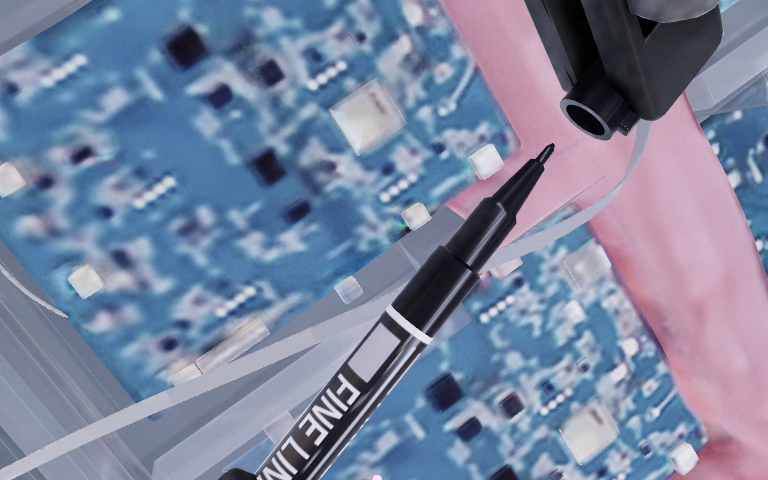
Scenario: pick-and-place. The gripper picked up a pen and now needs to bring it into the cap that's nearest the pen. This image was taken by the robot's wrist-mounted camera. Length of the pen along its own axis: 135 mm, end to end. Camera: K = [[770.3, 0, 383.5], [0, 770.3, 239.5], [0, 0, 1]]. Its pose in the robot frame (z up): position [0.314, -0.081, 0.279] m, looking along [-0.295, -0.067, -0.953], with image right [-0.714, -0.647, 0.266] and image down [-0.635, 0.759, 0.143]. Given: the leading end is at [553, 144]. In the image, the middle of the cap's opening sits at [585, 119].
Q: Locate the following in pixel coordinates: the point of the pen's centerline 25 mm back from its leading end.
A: [464, 254]
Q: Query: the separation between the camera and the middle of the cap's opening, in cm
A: 14.2 cm
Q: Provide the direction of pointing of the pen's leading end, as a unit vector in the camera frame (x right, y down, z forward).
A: [0.62, -0.78, -0.04]
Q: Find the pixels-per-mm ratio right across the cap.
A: 5.7
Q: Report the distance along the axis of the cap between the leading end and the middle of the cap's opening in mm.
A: 7.0 mm
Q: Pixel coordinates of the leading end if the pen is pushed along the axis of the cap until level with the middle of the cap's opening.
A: [577, 114]
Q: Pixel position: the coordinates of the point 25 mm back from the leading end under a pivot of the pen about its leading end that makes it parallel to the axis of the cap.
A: [464, 252]
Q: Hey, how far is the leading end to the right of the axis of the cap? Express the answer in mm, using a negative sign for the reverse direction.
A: -1.6
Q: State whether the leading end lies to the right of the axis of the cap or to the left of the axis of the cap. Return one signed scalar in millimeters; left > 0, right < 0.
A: 1.6
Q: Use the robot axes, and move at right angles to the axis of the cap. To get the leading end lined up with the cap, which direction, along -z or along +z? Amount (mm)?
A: 0.8 mm +z
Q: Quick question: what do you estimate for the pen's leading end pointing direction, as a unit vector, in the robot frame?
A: [0.06, -0.99, 0.10]
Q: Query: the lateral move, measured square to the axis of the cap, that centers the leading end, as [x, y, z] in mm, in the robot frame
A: [-1.4, 0.0, 0.8]
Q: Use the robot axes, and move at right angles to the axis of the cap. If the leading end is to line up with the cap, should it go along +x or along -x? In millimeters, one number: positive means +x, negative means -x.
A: -1.4
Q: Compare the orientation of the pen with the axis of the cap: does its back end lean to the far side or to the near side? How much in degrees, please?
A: 8.3 degrees to the far side
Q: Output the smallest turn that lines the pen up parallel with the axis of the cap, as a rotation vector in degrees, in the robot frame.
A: [7, 0, -4]
